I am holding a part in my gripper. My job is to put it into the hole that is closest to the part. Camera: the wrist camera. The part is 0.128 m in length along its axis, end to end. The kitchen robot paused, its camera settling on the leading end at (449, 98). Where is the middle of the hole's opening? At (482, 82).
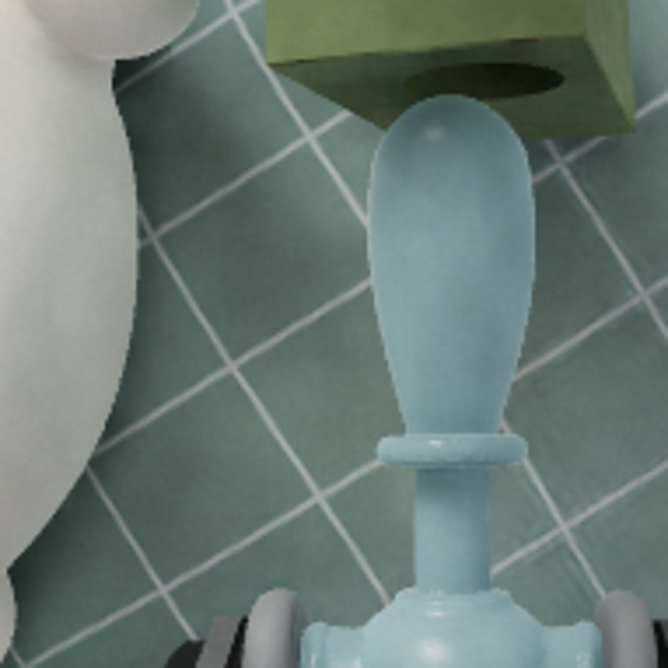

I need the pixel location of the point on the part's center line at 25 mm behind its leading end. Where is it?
(450, 226)
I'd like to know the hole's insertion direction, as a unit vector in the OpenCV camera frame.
[-0.02, -1.00, 0.03]
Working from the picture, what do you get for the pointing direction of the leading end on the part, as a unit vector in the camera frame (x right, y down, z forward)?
[0.01, -0.99, 0.14]
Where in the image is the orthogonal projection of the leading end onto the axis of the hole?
(482, 90)
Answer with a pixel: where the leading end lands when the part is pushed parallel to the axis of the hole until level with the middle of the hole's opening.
(449, 91)
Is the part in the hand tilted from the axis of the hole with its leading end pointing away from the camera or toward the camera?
away
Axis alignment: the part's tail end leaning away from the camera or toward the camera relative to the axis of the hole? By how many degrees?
7° toward
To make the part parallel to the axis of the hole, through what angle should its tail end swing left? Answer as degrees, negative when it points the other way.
-1
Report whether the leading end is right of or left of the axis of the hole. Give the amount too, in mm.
6.2 mm left
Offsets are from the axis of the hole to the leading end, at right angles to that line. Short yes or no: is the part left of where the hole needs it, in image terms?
Yes
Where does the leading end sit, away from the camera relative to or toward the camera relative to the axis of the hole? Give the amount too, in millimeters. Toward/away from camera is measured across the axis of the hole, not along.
Hard to tell from this view: probably between 3.0 mm toward and 10.0 mm away. A closer look or another angle would help.
